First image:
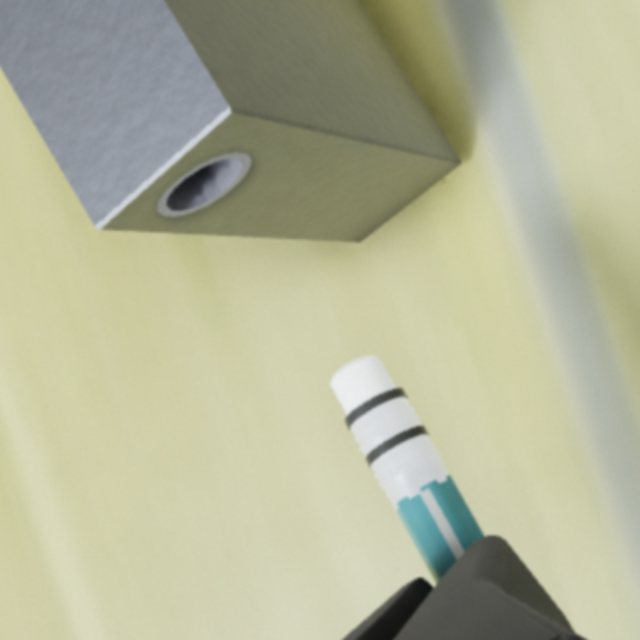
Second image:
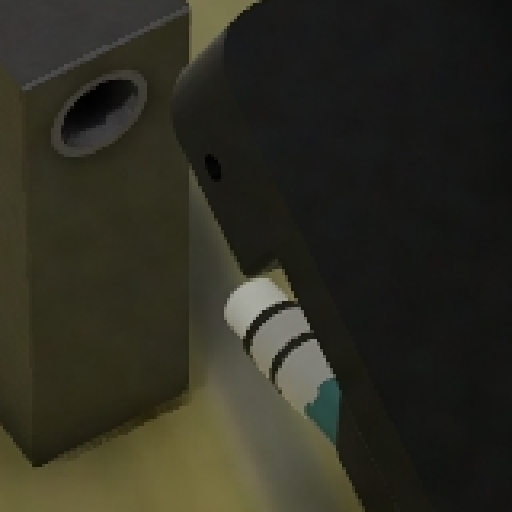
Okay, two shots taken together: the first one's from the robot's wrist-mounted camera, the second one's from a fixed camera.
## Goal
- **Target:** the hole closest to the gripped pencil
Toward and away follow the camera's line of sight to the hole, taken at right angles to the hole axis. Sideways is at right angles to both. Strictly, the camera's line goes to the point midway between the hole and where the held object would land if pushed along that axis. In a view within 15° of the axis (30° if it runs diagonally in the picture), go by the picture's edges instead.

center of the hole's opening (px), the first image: (204, 185)
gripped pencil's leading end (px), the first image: (352, 367)
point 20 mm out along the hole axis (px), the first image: (291, 327)
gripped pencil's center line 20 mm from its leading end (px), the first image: (434, 514)
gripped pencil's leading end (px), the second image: (247, 298)
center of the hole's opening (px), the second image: (99, 113)
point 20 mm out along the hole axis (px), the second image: (198, 234)
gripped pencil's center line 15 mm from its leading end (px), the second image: (324, 386)
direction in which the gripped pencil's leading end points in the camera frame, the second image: [-0.50, -0.58, 0.64]
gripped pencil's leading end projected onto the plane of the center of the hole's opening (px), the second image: (113, 135)
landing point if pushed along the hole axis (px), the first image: (237, 179)

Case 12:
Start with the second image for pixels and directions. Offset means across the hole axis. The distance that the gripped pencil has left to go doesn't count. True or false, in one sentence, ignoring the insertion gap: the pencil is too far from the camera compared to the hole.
True, it is too far from the camera.

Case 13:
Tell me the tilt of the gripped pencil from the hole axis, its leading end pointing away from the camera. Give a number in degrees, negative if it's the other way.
5

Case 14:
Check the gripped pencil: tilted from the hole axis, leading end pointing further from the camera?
yes

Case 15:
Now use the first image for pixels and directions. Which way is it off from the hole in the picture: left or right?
Right

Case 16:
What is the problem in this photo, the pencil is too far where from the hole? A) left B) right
B
